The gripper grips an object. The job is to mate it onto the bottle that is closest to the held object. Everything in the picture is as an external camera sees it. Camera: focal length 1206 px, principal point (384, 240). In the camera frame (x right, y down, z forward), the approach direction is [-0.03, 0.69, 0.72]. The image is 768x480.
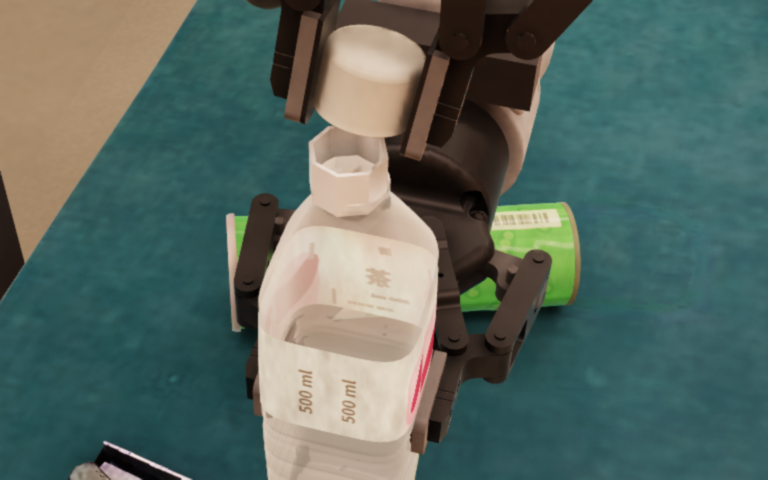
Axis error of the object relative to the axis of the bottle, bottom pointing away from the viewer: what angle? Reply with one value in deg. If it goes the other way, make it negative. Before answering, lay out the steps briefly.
If it were straight, the object would be seen about 50° from end-on
It's seen about 59° from end-on
Its top leans 59 - 50 = 9° away from the viewer, so its bottom points toward the viewer
Final answer: -9

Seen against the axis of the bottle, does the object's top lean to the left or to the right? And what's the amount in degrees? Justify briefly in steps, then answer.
Bottom at (363, 108)
20 mm back along its center line: (377, 52)
If it were straight, that would be at (365, 56)
The difference has a component of 12.0 px to the right
At about 3.35 px/mm, that's 12.0 / 3.35 = 3.6 mm
Its top leans asin(3.6 / 20) = 10° that way, so its bottom points to the left
Final answer: 10° right
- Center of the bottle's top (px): (348, 149)
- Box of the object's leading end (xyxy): [312, 80, 414, 138]
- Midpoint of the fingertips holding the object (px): (363, 109)
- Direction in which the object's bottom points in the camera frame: [-0.21, 0.77, 0.60]
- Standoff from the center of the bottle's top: 18.6 mm
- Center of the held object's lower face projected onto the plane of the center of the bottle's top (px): (362, 153)
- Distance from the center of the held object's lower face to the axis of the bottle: 4.7 mm
